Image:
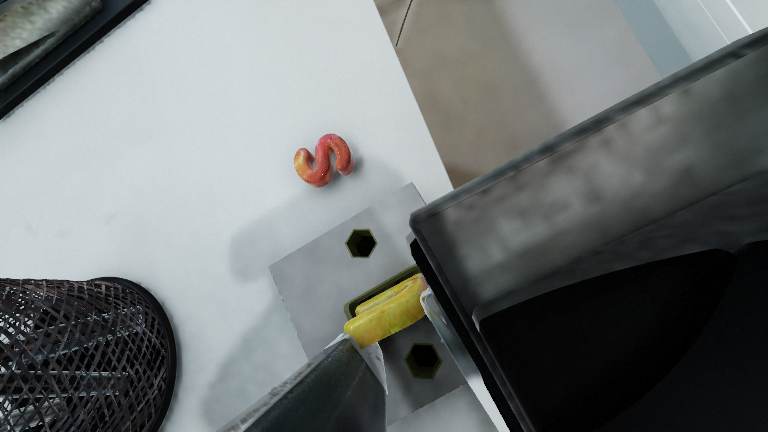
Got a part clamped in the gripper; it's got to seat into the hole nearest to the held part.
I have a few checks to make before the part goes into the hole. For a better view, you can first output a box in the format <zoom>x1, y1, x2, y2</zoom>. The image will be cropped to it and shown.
<zoom>270, 200, 460, 390</zoom>
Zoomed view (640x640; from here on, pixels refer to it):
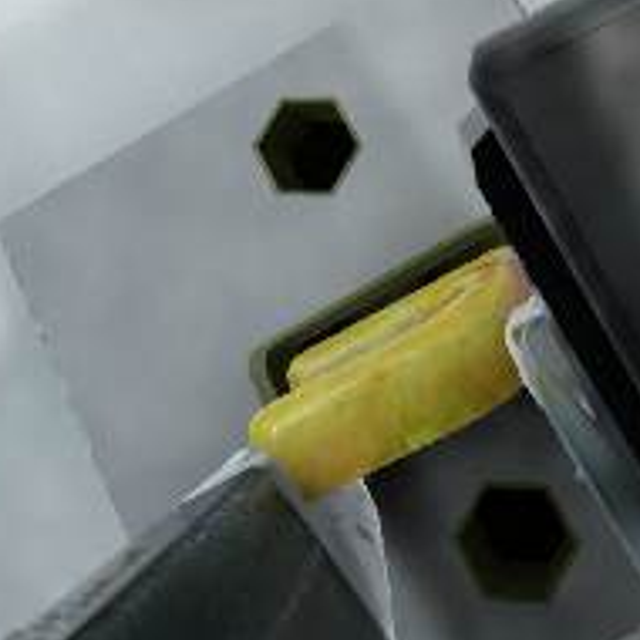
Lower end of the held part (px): [419, 330]
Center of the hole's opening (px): [405, 332]
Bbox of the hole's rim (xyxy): [257, 213, 559, 454]
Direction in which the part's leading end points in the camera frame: [0.13, -0.01, 0.99]
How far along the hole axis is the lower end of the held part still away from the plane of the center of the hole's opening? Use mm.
Hard to tell when looking along the axis: probably 0 to 6 mm. A look from the side would help.
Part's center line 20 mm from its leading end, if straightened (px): [379, 339]
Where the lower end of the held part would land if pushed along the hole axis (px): [422, 330]
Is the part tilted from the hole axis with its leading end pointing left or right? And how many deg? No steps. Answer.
Left, 2°
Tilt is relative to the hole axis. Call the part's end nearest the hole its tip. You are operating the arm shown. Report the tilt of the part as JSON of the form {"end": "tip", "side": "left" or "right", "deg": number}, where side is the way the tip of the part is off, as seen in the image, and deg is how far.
{"end": "tip", "side": "left", "deg": 2}
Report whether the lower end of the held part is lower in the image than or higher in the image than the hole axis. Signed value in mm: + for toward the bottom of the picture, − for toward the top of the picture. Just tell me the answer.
-0.3
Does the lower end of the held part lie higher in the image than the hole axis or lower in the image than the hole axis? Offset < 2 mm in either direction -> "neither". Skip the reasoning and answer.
neither
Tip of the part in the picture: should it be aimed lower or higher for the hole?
lower
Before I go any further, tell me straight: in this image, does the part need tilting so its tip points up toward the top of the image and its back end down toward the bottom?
No
